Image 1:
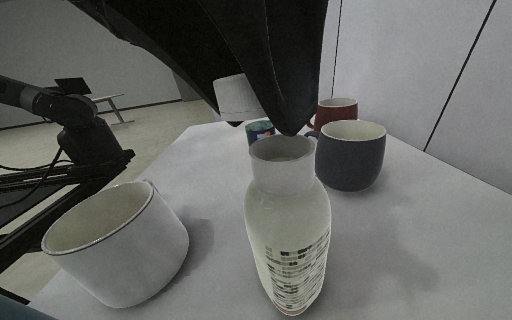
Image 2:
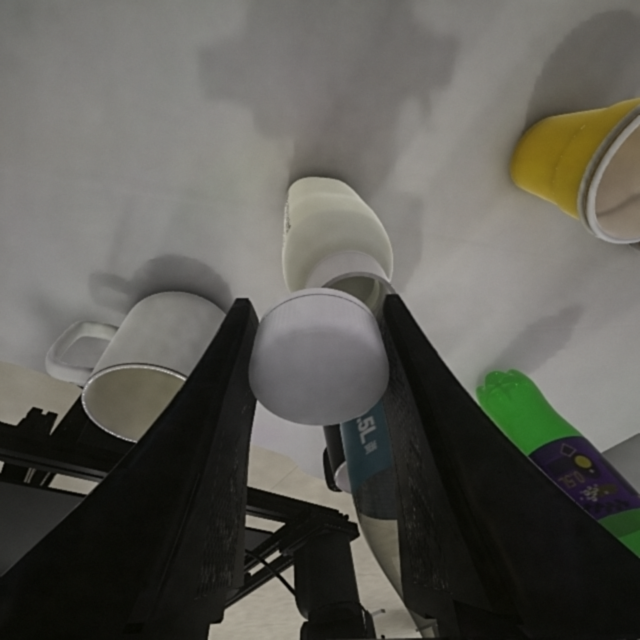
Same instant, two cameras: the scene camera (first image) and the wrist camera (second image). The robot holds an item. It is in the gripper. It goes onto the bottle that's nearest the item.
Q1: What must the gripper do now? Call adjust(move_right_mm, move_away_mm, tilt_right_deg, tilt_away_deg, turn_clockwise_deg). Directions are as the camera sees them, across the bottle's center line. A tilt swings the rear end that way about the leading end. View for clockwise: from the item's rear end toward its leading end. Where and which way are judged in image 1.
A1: adjust(9.6, -11.2, 2, -4, 0)
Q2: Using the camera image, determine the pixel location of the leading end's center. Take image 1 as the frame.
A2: (258, 110)
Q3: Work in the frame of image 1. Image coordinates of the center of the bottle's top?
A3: (280, 146)
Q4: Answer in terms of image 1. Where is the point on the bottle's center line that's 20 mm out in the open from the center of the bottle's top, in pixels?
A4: (277, 106)
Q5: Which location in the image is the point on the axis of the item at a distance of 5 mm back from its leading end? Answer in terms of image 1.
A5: (256, 100)
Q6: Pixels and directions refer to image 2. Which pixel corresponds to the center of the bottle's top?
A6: (354, 313)
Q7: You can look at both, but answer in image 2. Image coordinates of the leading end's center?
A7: (318, 342)
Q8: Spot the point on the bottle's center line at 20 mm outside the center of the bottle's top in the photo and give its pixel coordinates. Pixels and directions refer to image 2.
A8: (366, 347)
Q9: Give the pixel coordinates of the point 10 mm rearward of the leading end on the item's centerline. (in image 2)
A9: (318, 363)
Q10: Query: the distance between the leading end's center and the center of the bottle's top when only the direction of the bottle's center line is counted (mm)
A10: 17
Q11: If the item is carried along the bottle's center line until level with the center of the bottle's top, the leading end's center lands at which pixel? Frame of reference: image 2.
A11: (314, 314)
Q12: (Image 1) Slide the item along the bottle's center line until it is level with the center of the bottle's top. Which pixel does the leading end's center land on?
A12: (262, 139)
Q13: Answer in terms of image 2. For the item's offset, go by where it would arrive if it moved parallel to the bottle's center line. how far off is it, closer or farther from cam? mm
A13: closer, 4 mm
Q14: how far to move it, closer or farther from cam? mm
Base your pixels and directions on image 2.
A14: farther, 4 mm
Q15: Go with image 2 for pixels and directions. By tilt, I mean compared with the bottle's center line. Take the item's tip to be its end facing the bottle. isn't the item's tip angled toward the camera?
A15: no
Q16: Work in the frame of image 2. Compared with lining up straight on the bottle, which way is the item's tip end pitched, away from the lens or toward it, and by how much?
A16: Away from the lens, 1.8°
